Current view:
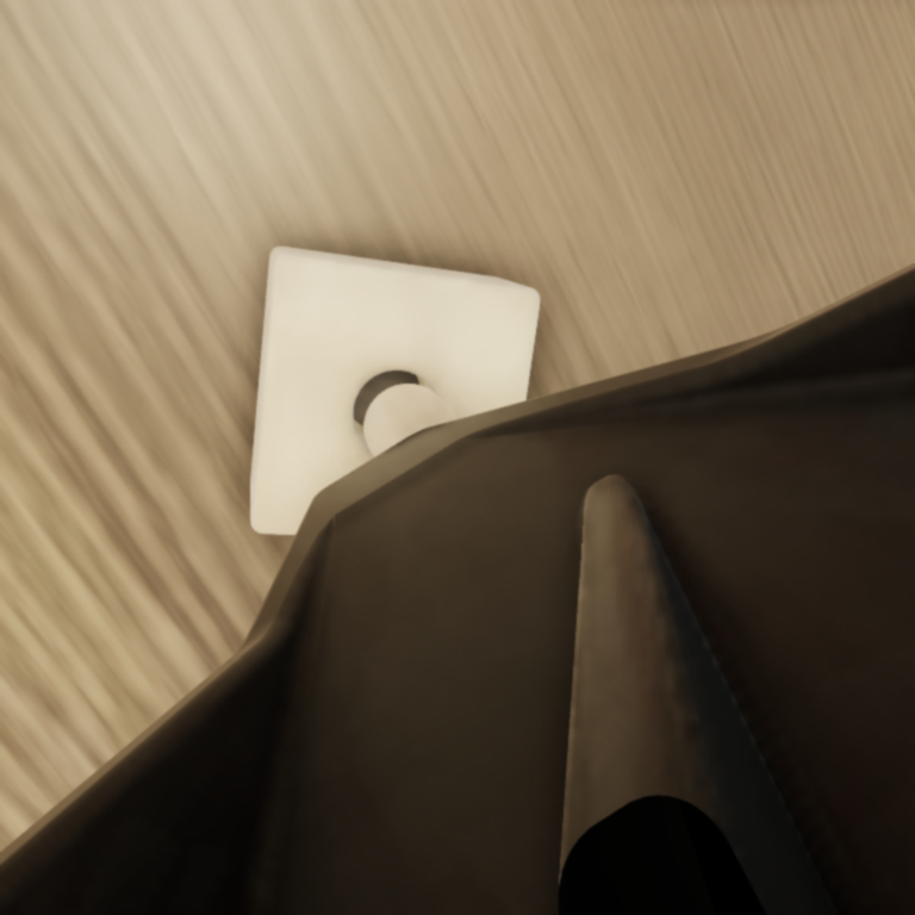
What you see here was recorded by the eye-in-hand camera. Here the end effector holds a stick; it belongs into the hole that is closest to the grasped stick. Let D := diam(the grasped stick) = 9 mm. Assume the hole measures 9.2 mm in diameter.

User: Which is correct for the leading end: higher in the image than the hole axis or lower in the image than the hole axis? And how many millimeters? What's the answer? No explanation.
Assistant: 0.1 mm lower

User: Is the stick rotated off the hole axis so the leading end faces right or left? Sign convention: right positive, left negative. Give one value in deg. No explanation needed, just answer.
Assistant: -3
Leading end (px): (405, 424)
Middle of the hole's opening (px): (397, 414)
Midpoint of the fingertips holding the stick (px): (411, 510)
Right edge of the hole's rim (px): (440, 412)
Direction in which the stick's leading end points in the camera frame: [-0.24, -0.32, 0.92]

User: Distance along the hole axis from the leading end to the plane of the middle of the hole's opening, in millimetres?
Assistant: Hard to tell when looking along the axis: roughly 0 to 12 mm. A side view would help.
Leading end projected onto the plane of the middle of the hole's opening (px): (399, 415)
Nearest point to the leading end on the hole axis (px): (403, 423)
